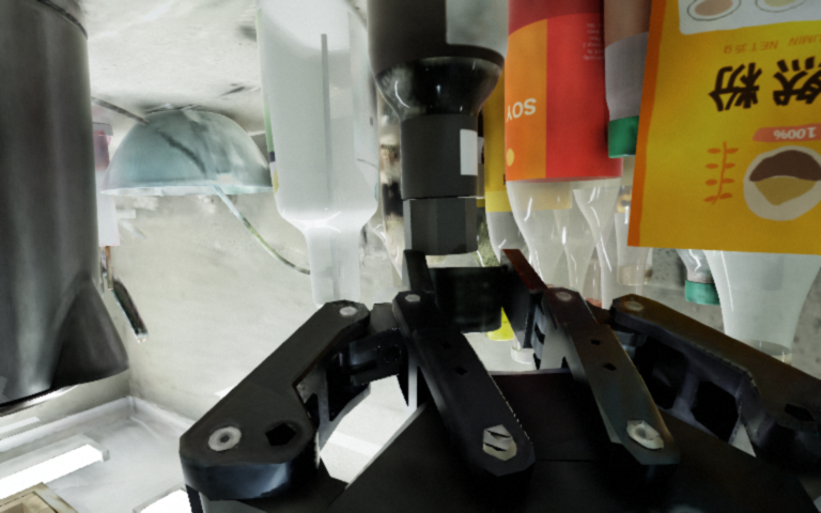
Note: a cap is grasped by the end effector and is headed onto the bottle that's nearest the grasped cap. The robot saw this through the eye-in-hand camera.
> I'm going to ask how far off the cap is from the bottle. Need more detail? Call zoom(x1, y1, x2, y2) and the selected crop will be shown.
zoom(370, 180, 570, 380)
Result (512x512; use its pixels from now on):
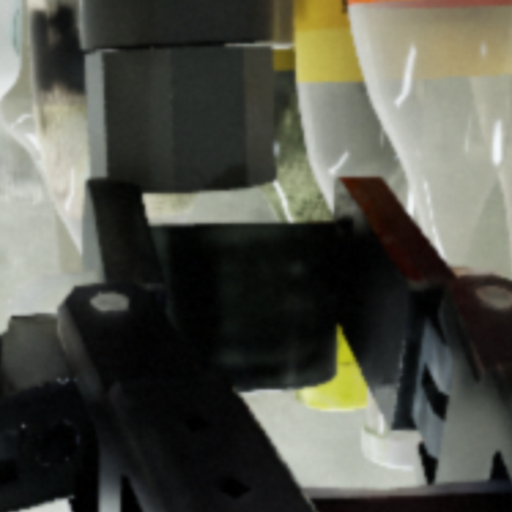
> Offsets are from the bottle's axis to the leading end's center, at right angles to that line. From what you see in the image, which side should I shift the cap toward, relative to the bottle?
The left
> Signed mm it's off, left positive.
-6.7 mm
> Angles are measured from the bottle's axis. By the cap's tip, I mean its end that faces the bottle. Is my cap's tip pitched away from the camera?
Yes.
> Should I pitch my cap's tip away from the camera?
No.
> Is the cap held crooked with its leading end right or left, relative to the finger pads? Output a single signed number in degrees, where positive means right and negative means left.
-0.5
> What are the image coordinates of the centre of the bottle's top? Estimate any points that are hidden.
(182, 184)
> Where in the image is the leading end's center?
(227, 222)
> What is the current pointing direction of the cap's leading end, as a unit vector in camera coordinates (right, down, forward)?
[-0.02, -1.00, 0.02]
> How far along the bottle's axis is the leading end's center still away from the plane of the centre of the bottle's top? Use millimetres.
6.3 mm
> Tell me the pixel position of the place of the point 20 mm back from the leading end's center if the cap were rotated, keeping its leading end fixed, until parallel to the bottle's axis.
(231, 348)
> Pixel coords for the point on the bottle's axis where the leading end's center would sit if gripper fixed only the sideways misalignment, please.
(183, 223)
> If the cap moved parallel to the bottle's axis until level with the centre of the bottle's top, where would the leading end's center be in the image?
(226, 182)
